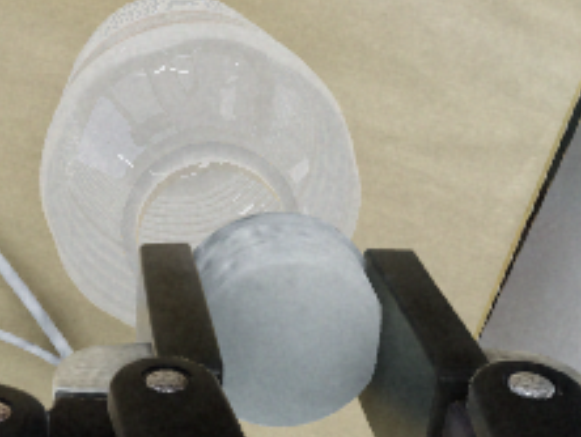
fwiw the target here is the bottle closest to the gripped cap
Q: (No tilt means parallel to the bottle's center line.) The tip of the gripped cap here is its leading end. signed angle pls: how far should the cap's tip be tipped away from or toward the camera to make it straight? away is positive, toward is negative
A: +10°
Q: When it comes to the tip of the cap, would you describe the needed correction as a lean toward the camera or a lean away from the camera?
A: Away
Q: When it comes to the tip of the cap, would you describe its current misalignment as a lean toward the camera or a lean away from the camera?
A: Toward
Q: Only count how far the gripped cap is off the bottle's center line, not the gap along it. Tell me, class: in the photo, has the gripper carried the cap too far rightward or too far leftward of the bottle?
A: It has carried it too far rightward.
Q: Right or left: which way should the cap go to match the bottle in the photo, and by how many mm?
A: Left, 5.5 mm
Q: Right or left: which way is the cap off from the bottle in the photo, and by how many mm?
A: Right, 5.5 mm
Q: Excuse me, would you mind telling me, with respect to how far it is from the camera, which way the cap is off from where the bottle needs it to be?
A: Too far from the camera
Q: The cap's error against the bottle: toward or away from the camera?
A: Away
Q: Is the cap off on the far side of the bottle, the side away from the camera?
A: Yes
